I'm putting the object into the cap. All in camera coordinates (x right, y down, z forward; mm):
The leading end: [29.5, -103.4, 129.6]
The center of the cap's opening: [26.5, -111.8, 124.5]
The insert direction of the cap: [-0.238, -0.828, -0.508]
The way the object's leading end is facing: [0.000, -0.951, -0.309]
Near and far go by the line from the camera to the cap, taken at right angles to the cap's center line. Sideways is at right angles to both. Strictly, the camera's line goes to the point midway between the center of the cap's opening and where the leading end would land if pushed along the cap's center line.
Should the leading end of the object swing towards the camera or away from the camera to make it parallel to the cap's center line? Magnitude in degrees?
16 degrees towards
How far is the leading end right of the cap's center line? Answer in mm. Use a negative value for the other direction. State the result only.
1
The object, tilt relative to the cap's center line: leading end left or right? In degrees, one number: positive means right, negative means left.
10
